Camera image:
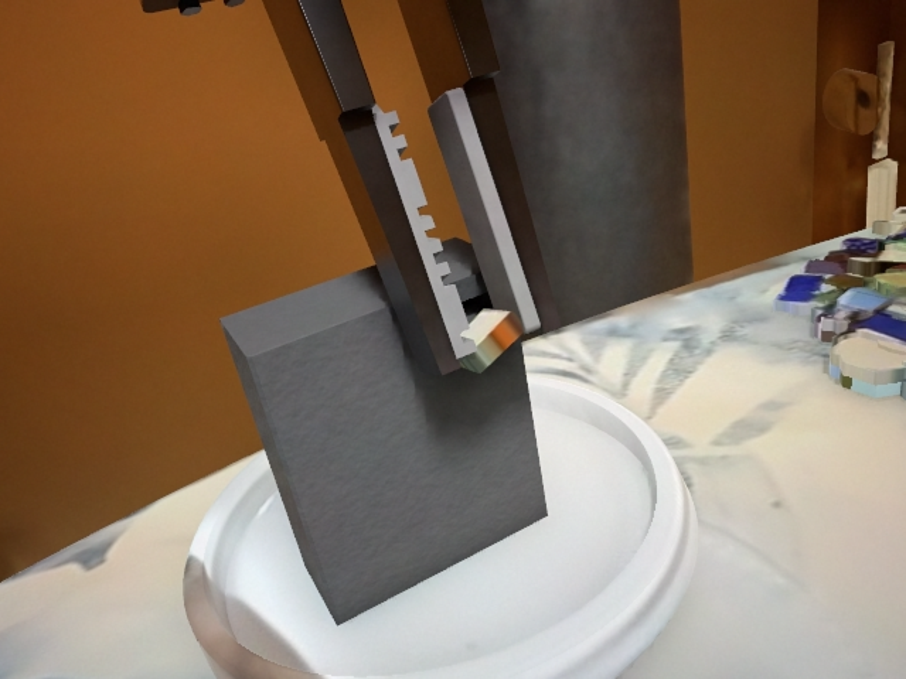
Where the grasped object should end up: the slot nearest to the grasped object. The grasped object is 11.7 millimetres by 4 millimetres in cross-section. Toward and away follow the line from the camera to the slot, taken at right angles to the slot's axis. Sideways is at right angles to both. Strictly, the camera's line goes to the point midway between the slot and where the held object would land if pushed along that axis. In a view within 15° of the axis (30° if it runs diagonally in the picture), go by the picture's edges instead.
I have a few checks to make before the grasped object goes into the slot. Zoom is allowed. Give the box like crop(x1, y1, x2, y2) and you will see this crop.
crop(370, 250, 520, 400)
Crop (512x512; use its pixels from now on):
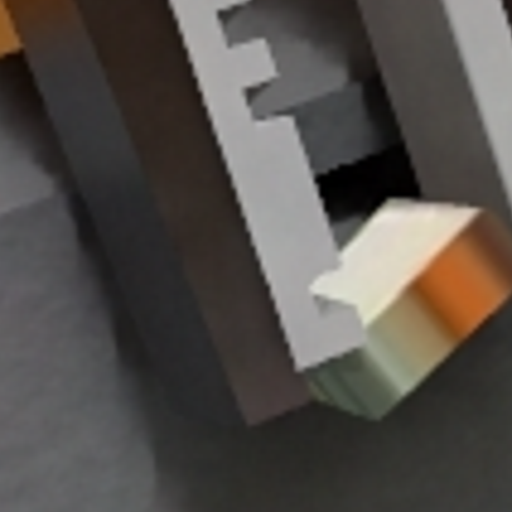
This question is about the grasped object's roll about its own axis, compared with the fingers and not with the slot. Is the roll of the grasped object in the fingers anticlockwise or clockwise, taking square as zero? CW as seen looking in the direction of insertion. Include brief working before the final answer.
Across its leading end, its midline runs from (263, 363) to (411, 224)
Square in the fingers, that would run from (244, 329) to (429, 258)
So it's rolled about 22° anticlockwise
=> Anticlockwise
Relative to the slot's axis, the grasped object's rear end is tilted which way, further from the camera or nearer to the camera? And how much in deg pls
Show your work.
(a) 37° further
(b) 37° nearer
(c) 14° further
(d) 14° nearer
If it were straight, the grasped object would be seen about 35° from end-on
It's seen about 21° from end-on
Its rear end leans 35 - 21 = 14° nearer to the camera, so its leading end points further from the camera
=> d
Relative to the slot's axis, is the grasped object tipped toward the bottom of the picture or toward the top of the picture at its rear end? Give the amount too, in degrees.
Up, 8°
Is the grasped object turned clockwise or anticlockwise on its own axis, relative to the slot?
Anticlockwise
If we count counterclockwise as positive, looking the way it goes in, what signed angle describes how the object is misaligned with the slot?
23°
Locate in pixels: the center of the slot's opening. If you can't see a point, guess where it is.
(329, 210)
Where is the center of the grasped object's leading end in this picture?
(338, 293)
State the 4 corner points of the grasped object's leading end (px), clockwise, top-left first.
(241, 337), (390, 198), (432, 250), (285, 389)
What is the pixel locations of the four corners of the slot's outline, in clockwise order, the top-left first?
(227, 209), (415, 137), (428, 211), (242, 284)
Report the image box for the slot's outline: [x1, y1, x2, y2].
[227, 137, 428, 284]
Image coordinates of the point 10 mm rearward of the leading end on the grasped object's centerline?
(405, 308)
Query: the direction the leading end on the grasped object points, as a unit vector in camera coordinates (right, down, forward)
[-0.33, -0.08, 0.94]
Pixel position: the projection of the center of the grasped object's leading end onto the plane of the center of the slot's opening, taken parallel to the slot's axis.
(304, 271)
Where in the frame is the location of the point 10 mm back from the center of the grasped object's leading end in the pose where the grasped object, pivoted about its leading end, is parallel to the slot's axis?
(429, 352)
